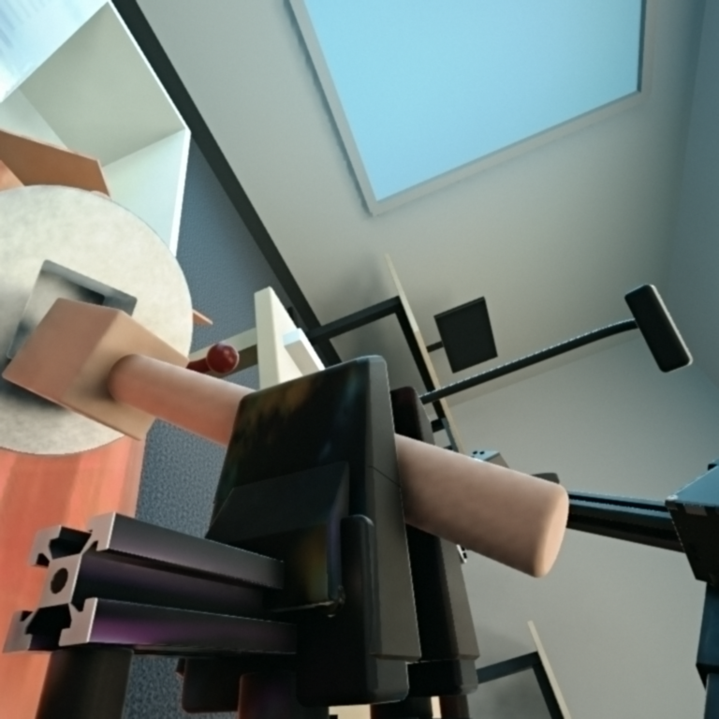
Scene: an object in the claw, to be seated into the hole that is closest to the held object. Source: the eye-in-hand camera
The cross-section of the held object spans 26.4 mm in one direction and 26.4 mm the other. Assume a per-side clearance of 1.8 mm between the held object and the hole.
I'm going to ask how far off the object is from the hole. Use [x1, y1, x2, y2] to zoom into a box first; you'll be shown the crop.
[0, 150, 390, 540]
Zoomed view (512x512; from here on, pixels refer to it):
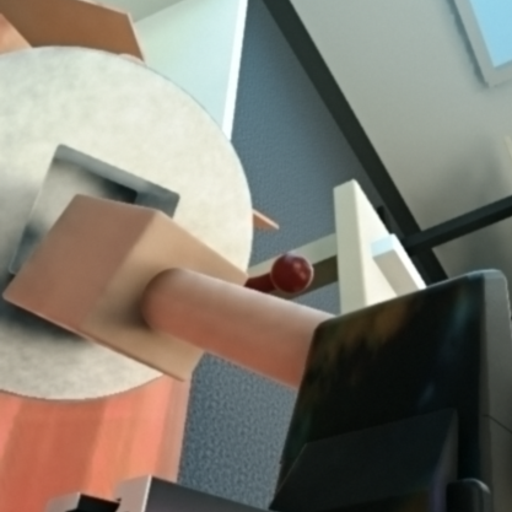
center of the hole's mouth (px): (102, 229)
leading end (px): (91, 272)
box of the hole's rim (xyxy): [6, 142, 181, 307]
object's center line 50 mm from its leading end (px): (225, 317)
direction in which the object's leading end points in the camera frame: [-0.81, -0.17, 0.56]
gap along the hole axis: 3.5 mm
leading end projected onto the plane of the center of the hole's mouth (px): (84, 271)
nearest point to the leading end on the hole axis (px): (108, 231)

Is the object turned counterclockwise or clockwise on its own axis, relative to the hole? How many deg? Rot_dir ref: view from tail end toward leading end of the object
clockwise, 13.4 degrees

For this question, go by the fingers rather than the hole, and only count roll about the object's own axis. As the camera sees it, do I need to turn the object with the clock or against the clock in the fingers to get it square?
against

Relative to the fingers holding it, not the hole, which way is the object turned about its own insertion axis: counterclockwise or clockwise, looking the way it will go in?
Clockwise

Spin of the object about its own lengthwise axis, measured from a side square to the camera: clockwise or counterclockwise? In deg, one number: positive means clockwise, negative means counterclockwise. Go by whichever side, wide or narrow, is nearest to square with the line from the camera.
11.1

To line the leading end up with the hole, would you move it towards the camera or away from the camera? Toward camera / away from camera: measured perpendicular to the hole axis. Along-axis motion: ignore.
away

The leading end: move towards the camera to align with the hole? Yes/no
no

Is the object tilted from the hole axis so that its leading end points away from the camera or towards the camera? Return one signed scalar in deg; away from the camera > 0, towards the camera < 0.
-3.8

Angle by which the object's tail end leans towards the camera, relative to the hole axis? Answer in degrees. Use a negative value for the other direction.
-3.8
